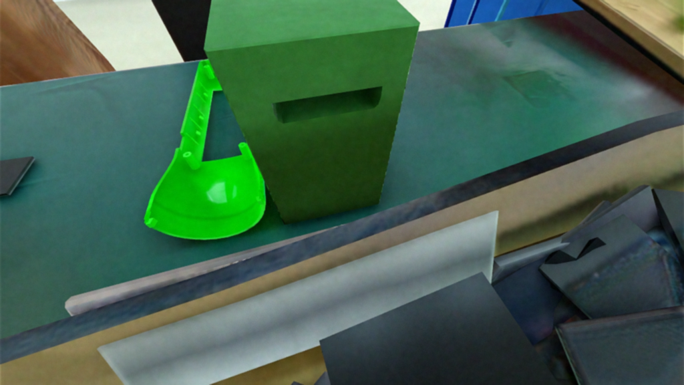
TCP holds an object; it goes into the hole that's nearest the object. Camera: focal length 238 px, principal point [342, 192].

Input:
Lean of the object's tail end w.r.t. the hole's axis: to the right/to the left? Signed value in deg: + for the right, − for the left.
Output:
6
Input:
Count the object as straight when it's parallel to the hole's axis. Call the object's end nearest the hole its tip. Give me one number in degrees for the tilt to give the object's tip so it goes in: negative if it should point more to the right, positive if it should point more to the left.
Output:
-6°
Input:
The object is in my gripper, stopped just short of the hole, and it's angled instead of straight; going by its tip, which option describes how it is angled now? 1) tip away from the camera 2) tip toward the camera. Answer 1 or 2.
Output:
2
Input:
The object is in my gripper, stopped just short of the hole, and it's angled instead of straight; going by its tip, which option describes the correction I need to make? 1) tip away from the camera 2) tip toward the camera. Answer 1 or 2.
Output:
1
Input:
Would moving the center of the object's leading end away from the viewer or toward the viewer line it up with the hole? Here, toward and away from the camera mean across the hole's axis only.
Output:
away
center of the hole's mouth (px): [329, 105]
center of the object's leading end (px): [404, 305]
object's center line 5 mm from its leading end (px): [418, 336]
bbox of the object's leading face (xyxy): [319, 271, 482, 341]
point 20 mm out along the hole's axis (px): [344, 147]
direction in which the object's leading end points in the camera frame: [-0.34, -0.78, 0.53]
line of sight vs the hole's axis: 37°
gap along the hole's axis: 63 mm
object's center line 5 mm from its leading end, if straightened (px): [415, 337]
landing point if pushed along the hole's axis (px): [328, 97]
